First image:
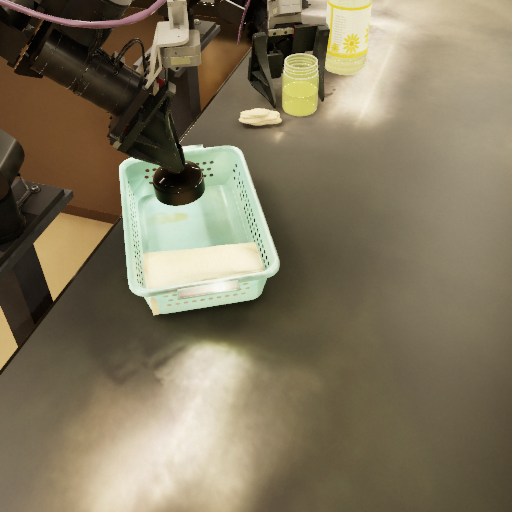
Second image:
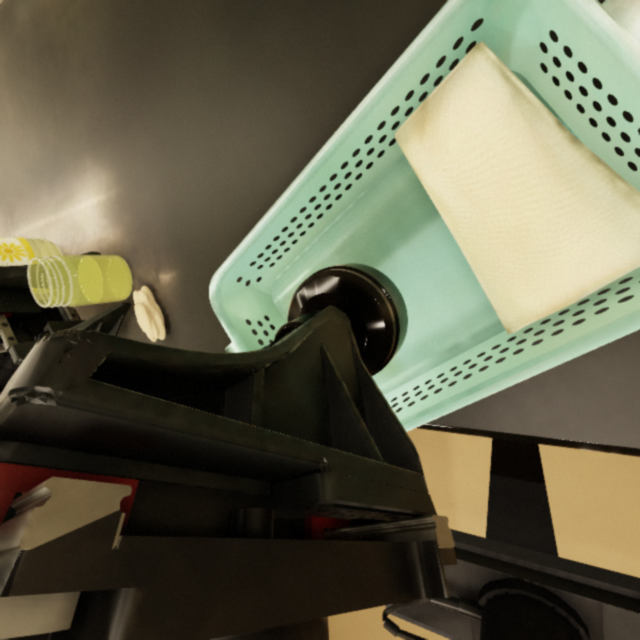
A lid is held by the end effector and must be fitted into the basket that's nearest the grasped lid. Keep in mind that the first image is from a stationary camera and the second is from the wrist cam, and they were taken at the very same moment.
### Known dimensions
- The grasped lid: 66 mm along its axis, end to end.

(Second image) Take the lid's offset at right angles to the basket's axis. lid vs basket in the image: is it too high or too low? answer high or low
low
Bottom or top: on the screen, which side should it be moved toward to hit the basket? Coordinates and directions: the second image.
top
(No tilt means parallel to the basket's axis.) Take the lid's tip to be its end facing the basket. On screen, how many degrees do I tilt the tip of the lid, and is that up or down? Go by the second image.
4°, down
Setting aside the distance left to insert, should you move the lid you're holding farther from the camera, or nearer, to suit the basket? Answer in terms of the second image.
Nearer
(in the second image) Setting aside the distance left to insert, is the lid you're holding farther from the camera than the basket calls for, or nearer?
Farther
